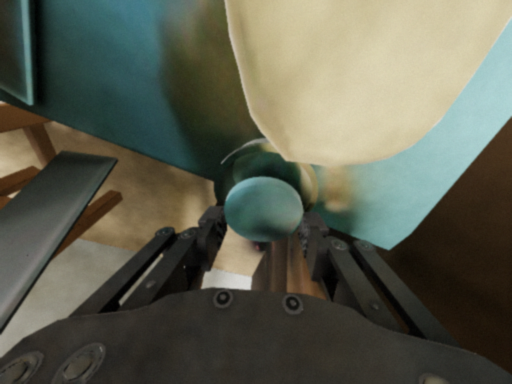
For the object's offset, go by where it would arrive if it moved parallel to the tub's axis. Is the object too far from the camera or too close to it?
Too close to the camera, by 5 mm.

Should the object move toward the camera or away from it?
away
